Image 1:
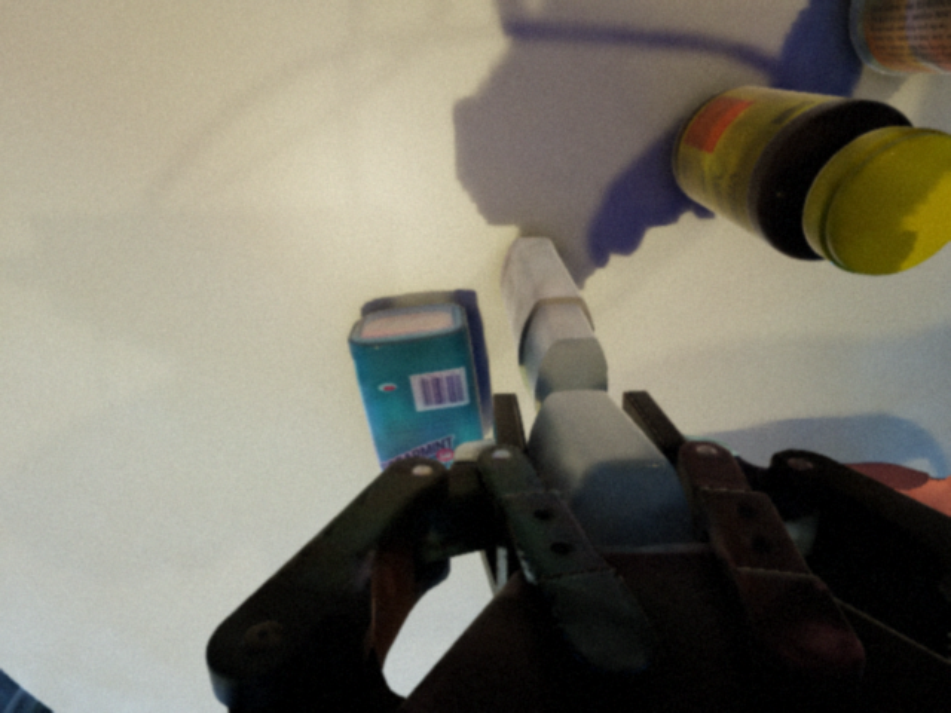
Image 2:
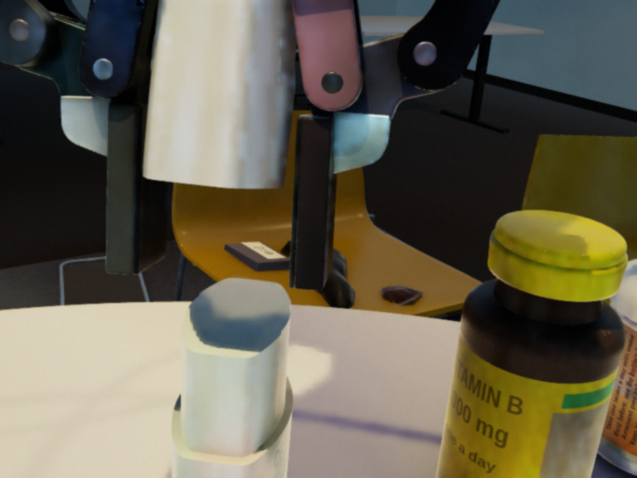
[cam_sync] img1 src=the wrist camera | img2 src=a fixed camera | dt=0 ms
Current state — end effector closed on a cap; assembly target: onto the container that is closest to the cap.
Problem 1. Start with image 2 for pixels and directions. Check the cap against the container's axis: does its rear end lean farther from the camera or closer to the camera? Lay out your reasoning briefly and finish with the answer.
If it were straight, the cap would be seen about 72° from end-on
It's seen about 87° from end-on
Its rear end leans 87 - 72 = 15° farther from the camera, so its leading end points closer to the camera
Answer: Farther
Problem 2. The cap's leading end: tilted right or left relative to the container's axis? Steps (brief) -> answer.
Leading end at [216, 180]
30 mm back along its center line: [229, 41]
If it were straight, that would be at [219, 41]
The difference has a component of 9.5 px right
At about 4.8 px/mm, that's 9.5 / 4.8 = 2.0 mm
Its rear end leans asin(2.0 / 30) = 4° that way, so its leading end points left
Answer: Left
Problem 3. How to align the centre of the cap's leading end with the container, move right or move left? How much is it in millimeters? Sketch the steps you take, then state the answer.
Leading end at [216, 180], container at [238, 312]
Gap along the axis ≈ 33.4 mm
Pushed straight on, it lands at [213, 315]
Its miss has a component of 25.7 px left
Scale that way ≈ 4.24 px/mm
Offset = 25.7 / 4.24 = 6.1 mm
Answer: Right, 6.1 mm
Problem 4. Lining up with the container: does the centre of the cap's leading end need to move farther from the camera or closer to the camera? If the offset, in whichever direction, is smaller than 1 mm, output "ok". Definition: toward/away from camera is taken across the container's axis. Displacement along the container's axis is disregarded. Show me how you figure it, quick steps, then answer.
Image 2: leading end at [216, 180], container at [238, 312]
Image 1: leading end at [575, 466], container at [571, 390]
Let g be the gap along the axis, d the offset away from image 2's camera, and s the offset to the right in image 2
s ≈ -6.1 mm
In image 2 it looks 28.7 mm out along the axis: 0.88 g + 0.47 d + 0.01 s = 28.7
In image 1 it looks 20.4 mm out along the axis: 0.59 g - 0.8 d + 0.12 s = 20.4
Solving: g = 33.6 mm, d = -1.7 mm
Answer: Farther
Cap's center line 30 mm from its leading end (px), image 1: [606, 526]
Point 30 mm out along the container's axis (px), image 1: [593, 449]
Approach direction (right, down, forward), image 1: [-0.05, -0.50, 0.86]
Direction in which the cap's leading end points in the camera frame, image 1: [-0.05, -0.25, 0.97]
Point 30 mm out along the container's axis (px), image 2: [243, 193]
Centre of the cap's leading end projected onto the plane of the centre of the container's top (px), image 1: [554, 399]
